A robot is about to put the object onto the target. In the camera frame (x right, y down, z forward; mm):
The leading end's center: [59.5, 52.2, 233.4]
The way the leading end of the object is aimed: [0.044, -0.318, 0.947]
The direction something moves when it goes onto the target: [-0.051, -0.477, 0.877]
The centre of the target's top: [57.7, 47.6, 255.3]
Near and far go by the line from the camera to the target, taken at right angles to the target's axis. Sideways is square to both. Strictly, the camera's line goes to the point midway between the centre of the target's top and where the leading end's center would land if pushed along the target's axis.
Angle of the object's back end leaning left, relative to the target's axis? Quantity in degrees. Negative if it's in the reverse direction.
1
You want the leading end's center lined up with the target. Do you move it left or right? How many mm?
left, 3 mm
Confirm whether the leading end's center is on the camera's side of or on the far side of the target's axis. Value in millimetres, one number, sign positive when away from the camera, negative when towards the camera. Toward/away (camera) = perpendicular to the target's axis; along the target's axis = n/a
-6
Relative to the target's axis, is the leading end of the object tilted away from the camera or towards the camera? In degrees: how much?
away, 11°
